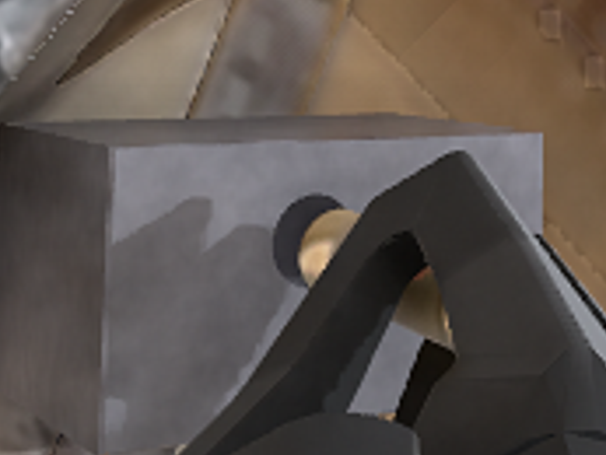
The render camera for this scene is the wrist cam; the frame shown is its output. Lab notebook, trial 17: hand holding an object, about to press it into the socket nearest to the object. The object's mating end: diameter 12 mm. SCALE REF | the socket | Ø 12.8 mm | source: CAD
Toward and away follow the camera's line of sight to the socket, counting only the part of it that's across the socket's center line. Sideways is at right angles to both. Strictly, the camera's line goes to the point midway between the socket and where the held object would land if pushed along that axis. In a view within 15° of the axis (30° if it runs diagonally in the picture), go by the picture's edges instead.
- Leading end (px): (335, 252)
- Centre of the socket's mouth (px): (313, 241)
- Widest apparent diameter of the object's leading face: 89 px
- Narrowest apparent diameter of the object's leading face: 73 px
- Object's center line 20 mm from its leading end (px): (419, 278)
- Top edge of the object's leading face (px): (347, 209)
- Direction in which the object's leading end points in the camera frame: [-0.56, 0.05, 0.83]
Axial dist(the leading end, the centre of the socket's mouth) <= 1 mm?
No
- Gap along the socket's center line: 1.4 cm
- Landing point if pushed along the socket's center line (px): (285, 238)
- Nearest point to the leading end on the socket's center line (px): (364, 255)
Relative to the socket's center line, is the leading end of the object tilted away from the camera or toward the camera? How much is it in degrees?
Toward, 0.4°
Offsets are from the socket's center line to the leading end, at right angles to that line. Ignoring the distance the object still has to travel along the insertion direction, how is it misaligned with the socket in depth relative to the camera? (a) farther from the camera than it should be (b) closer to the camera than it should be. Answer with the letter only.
b
